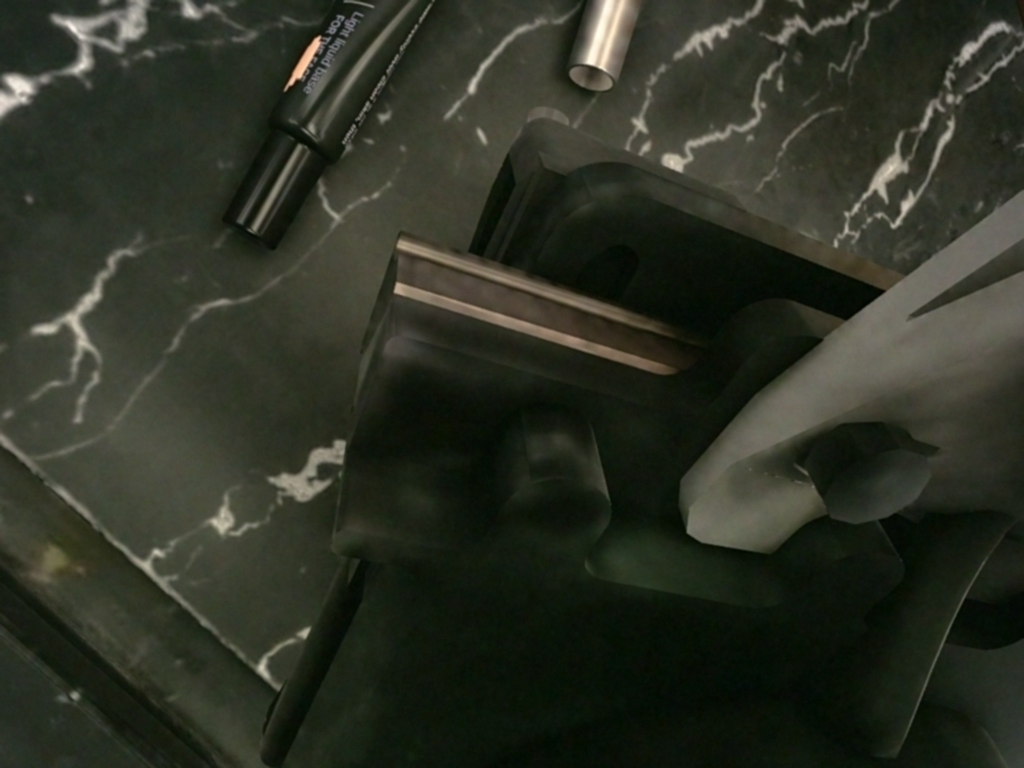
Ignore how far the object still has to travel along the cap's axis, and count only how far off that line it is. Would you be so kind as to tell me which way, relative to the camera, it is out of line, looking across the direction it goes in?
Toward the camera
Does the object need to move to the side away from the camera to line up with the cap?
Yes
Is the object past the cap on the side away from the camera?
No
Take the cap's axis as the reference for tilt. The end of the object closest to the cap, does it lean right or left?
It leans left.
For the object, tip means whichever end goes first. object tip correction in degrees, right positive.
3
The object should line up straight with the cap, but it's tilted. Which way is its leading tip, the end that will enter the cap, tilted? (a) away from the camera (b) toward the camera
a
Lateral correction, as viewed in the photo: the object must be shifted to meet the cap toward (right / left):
Right
